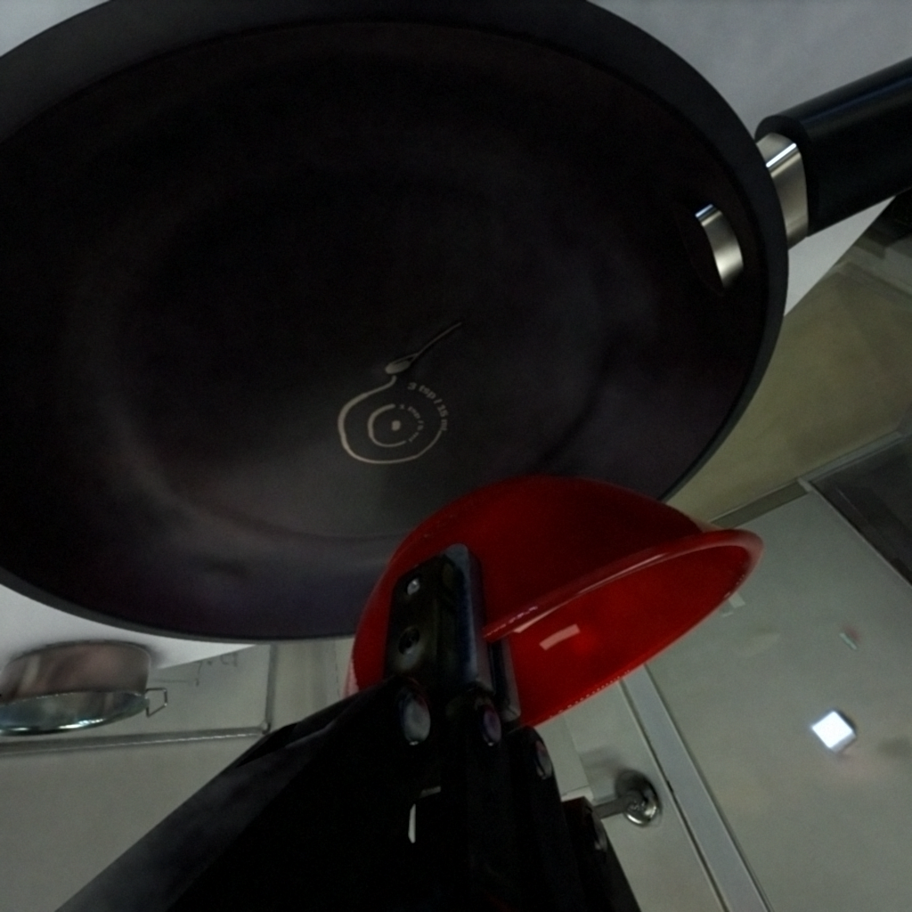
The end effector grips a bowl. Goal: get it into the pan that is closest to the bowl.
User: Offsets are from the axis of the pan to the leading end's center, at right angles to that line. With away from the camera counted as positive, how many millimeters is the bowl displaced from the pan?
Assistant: 13 mm
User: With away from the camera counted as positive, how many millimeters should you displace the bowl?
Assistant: -13 mm
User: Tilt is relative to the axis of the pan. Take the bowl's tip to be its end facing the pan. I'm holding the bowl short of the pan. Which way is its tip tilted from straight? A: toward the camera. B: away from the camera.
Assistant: B
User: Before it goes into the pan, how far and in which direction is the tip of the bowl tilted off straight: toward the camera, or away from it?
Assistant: 2.9° away from the camera
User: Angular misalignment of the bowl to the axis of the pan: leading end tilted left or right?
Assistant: Left
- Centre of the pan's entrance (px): (423,507)
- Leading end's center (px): (489,551)
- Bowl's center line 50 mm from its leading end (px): (548,665)
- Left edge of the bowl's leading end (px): (387,598)
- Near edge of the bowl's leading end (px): (476,489)
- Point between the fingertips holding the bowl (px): (446,571)
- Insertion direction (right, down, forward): [-0.25, -0.75, 0.61]
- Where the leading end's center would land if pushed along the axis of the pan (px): (474,507)
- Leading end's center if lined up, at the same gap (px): (435,554)
